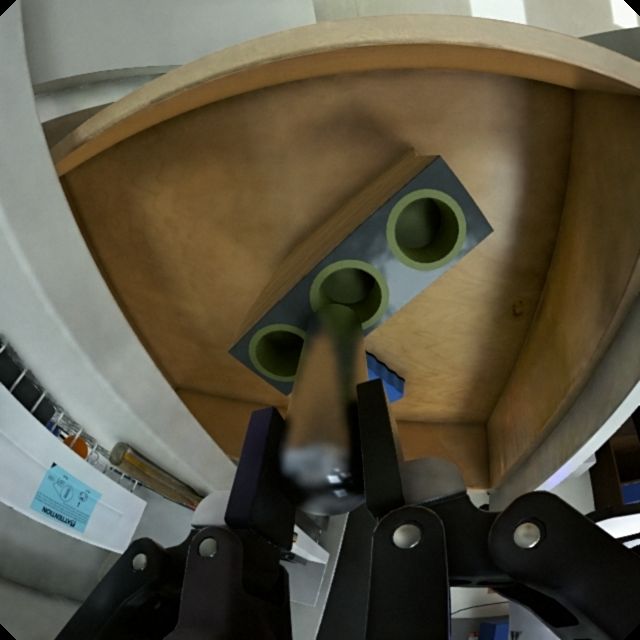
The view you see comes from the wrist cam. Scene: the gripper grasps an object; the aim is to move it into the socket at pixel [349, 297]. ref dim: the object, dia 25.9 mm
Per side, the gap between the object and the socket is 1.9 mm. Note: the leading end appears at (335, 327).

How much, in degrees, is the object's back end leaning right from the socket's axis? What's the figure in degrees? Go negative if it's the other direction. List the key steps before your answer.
Leading end at (335, 327)
50 mm back along its center line: (331, 392)
If it were straight, that would be at (335, 401)
The difference has a component of 3.7 px left
At about 2.94 px/mm, that's 3.7 / 2.94 = 1.3 mm
Its back end leans asin(1.3 / 50) = 1° that way, so its leading end points right
So: -1
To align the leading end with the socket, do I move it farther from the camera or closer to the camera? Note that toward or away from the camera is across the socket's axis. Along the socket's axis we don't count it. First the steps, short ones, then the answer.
Leading end at (335, 327), socket at (349, 297)
Gap along the axis ≈ 1.5 mm
Pushed straight in, it lands at (335, 326)
Its miss has a component of 27.5 px farther from the camera
Scale that way ≈ 1.87 px/mm
Offset = 27.5 / 1.87 = 14.7 mm
So: closer
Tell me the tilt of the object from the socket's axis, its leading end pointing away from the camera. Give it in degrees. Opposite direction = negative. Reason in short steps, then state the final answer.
If it were straight, the object would be seen about 31° from end-on
It's seen about 26° from end-on
Its back end leans 31 - 26 = 5° closer to the camera, so its leading end points farther from the camera
So: 5
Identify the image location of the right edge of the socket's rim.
(381, 296)
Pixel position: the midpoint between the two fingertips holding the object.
(327, 418)
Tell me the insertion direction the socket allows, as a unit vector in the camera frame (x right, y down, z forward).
[0.04, -0.49, 0.87]
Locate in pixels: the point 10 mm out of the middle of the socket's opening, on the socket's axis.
(350, 307)
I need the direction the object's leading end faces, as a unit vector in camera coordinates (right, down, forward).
[0.07, -0.42, 0.91]
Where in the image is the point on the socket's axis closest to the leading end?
(349, 299)
